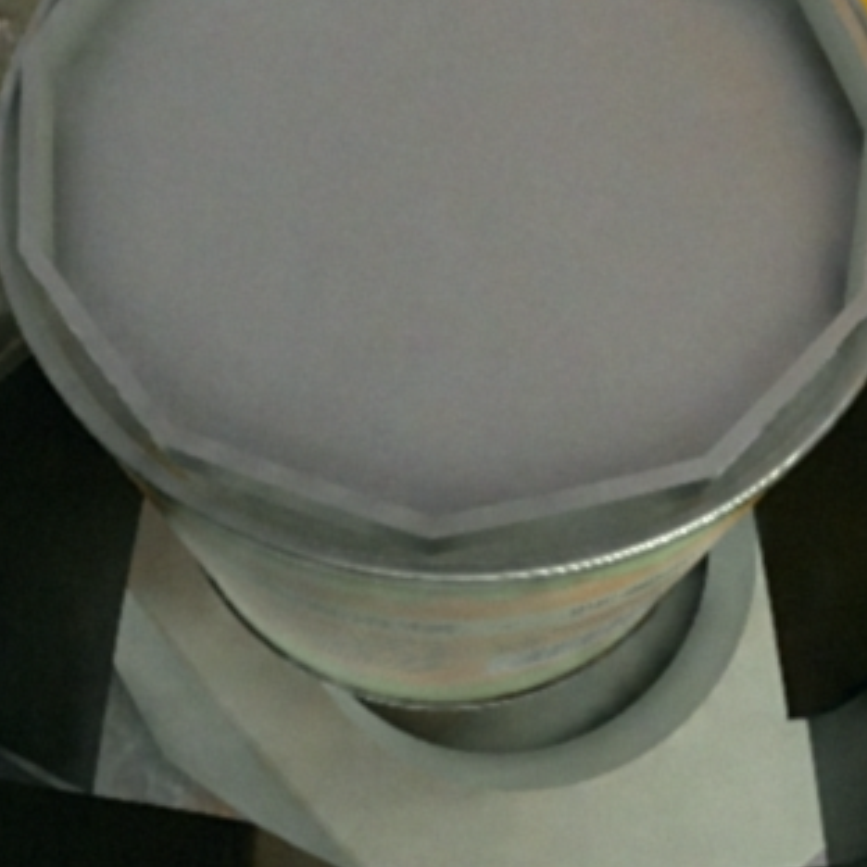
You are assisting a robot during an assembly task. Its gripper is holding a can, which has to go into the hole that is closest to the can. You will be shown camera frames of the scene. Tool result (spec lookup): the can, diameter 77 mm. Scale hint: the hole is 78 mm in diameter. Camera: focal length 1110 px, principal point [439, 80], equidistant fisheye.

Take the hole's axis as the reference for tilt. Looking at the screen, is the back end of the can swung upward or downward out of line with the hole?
upward
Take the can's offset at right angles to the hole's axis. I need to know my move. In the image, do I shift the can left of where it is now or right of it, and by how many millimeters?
Right of it, 17.7 mm
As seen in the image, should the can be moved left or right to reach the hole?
Right
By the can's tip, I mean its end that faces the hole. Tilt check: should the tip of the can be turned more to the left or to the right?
left
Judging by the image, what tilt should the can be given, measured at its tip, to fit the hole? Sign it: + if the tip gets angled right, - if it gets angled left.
-6°
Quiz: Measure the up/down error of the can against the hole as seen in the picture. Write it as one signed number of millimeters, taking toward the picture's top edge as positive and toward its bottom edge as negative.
+21.6 mm
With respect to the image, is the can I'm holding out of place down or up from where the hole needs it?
up
